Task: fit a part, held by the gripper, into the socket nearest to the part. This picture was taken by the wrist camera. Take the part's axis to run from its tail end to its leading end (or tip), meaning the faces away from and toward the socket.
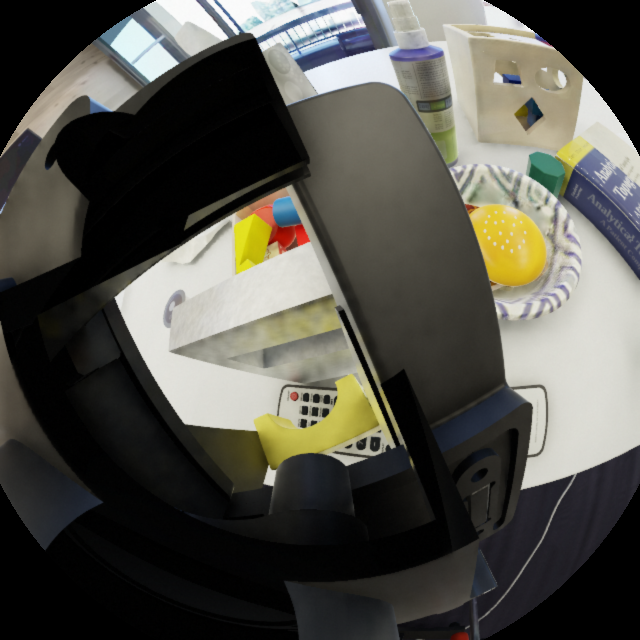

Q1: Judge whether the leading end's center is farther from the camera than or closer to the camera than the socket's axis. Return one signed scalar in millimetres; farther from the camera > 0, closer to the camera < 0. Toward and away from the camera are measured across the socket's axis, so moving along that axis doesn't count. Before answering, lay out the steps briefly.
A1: Leading end at (309, 402), socket at (294, 352)
Gap along the axis ≈ 23.1 mm
Pushed straight in, it lands at (304, 363)
Its miss has a component of 11.6 px farther from the camera
Scale that way ≈ 0.48 px/mm
Offset = 11.6 / 0.48 = 24.2 mm
So: 24.2

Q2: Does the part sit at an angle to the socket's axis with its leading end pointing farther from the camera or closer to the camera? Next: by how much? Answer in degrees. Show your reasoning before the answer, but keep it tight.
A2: If it were straight, the part would be seen about 86° from end-on
It's seen about 73° from end-on
Its tail end leans 86 - 73 = 13° closer to the camera, so its leading end points farther from the camera
So: farther, 13°

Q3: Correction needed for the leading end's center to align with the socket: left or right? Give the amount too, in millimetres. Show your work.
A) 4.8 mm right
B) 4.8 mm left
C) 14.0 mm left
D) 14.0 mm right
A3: Leading end at (309, 402), socket at (294, 352)
Gap along the axis ≈ 23.1 mm
Pushed straight in, it lands at (304, 363)
Its miss has a component of 9.0 px right
Scale that way ≈ 1.88 px/mm
Offset = 9.0 / 1.88 = 4.8 mm
So: B

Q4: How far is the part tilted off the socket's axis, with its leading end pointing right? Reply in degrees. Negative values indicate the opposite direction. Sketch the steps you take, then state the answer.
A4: Leading end at (309, 402)
20 mm back along its center line: (322, 435)
If it were straight, that would be at (313, 437)
The difference has a component of 8.8 px right
At about 1.86 px/mm, that's 8.8 / 1.86 = 4.7 mm
Its tail end leans asin(4.7 / 20) = 14° that way, so its leading end points left
So: -14

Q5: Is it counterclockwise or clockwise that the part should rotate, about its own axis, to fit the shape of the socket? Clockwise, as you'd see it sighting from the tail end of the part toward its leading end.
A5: counterclockwise

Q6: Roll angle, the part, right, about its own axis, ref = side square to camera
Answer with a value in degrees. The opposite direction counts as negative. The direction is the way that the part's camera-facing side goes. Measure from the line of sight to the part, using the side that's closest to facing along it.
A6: -15
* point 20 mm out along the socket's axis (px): (298, 393)
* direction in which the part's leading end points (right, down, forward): [-0.36, -0.75, 0.56]
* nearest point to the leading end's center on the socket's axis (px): (299, 399)
